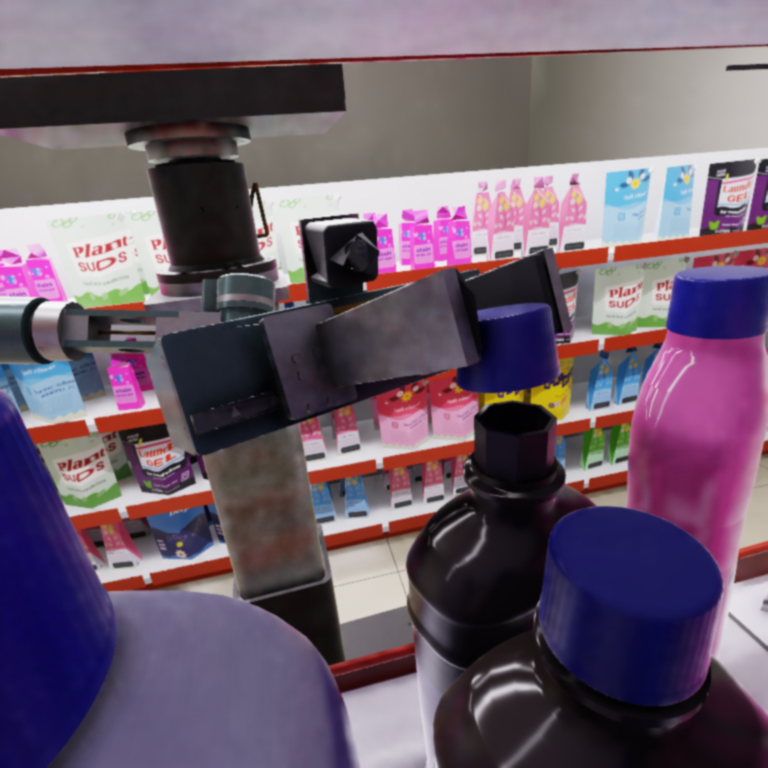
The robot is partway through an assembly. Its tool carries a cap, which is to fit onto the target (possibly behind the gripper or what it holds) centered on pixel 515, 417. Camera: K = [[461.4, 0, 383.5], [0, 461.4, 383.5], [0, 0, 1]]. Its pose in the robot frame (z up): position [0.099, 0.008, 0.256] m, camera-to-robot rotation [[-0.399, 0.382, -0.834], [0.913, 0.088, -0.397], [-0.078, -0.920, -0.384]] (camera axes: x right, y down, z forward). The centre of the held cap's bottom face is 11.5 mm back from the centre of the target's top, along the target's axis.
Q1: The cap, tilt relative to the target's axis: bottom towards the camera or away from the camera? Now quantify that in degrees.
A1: 7 deg towards

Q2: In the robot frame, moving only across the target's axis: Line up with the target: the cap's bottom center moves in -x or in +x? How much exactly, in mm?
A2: 1.4 mm +x

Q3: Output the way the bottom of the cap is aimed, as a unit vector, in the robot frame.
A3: [0.10, 0.16, -0.98]

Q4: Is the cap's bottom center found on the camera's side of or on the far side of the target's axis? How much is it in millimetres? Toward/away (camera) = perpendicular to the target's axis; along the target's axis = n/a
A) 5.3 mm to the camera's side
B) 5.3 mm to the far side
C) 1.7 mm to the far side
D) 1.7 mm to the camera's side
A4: C

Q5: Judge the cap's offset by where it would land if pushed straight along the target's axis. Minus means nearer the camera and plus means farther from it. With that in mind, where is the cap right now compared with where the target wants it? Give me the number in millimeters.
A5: +1.7 mm

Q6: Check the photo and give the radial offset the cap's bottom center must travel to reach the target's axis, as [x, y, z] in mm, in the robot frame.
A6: [1.4, 2.7, 0.0]

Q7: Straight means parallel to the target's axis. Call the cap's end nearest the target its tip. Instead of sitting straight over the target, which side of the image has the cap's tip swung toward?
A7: Right

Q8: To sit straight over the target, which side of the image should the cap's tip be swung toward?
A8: Left

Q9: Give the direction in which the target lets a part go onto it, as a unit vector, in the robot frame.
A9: [0.00, 0.00, -1.00]

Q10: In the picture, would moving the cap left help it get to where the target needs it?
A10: No

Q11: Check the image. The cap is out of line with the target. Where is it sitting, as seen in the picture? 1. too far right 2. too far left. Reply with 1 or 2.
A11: 2

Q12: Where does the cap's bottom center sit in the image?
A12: (507, 378)

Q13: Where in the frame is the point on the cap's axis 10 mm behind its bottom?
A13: (503, 343)

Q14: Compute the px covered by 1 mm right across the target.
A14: 3.6

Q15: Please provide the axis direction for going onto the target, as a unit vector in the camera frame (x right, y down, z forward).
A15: [0.08, 0.92, 0.38]

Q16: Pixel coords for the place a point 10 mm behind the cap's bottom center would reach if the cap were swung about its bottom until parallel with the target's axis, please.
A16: (508, 344)

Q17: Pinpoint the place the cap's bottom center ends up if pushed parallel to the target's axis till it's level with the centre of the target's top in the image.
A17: (506, 414)
